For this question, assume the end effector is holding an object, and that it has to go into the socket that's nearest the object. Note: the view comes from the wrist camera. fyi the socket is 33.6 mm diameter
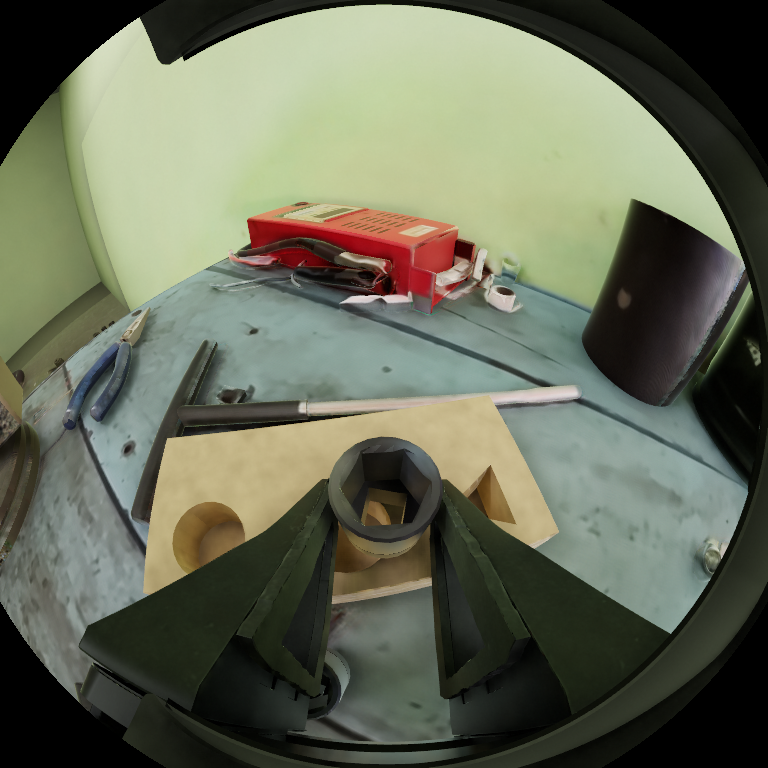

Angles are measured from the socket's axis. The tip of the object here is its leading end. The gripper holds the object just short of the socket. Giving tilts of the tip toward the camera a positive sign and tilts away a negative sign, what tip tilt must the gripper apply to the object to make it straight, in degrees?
+6°
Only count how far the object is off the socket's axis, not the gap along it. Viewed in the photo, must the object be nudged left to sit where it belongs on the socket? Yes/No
Yes
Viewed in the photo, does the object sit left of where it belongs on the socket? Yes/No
No
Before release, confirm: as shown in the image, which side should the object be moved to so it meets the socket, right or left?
Left
